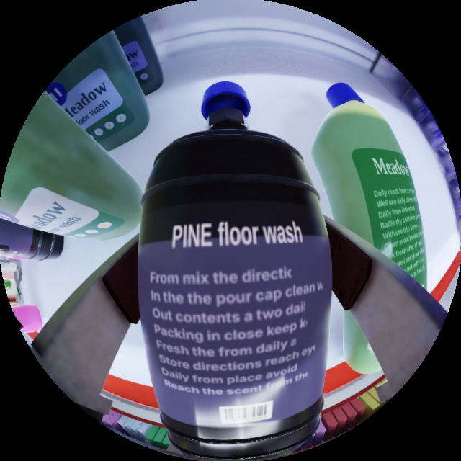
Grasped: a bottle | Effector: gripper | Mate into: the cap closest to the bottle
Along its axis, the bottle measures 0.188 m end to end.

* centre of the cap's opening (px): (225, 110)
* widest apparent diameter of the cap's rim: 43 px
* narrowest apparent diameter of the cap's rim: 31 px
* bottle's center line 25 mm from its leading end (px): (228, 148)
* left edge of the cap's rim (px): (204, 112)
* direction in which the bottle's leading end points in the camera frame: [-0.05, -0.95, 0.31]
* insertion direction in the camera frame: [-0.06, -0.99, 0.15]
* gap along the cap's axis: 10.8 mm
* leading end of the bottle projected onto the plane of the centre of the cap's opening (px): (225, 113)
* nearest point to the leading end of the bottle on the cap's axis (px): (226, 120)

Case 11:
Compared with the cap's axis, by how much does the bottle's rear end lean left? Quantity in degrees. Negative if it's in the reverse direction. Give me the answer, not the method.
1

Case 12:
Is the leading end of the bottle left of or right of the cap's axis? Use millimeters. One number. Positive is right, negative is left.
-0.3

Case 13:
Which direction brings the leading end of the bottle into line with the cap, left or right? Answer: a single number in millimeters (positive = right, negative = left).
0.3

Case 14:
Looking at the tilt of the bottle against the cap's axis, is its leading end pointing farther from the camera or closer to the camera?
farther

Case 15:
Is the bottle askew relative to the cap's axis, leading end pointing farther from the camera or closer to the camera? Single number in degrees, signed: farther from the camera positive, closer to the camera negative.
9

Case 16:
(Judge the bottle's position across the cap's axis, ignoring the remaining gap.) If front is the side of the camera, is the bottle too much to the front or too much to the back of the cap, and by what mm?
Too much to the back, 3.4 mm.

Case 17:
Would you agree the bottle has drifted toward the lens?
No
